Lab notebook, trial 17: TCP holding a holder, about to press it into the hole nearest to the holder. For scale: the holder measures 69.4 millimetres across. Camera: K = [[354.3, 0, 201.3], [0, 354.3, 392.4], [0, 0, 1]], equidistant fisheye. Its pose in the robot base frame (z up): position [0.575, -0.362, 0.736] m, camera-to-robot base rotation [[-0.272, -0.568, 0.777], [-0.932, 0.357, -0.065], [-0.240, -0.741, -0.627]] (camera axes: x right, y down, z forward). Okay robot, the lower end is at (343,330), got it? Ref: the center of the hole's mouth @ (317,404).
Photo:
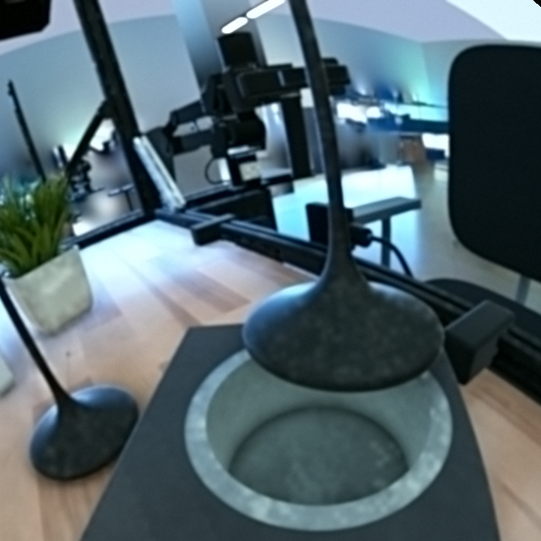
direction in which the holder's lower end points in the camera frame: [0.21, 0.78, 0.59]
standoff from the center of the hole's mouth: 10.6 mm
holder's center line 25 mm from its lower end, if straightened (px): (340,262)
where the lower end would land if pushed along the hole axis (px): (343,355)

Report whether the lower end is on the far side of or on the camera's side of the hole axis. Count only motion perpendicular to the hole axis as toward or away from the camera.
far side

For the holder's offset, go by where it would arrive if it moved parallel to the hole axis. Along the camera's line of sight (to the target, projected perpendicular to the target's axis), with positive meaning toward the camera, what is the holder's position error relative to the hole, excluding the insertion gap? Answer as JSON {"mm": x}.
{"mm": -25.1}

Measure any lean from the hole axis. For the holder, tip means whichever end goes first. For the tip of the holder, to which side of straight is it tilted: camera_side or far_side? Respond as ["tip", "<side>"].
["tip", "camera_side"]

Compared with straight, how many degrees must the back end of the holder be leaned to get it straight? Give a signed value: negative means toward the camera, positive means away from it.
-3°

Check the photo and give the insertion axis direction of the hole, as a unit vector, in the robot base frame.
[0.00, 0.00, -1.00]

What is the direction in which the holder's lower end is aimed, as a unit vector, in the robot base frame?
[-0.04, 0.04, -1.00]

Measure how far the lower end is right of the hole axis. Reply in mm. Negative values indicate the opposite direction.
8.8

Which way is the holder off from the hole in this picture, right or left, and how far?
Right, 8.8 mm

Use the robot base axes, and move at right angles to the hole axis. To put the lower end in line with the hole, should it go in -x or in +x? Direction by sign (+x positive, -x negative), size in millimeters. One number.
-16.6
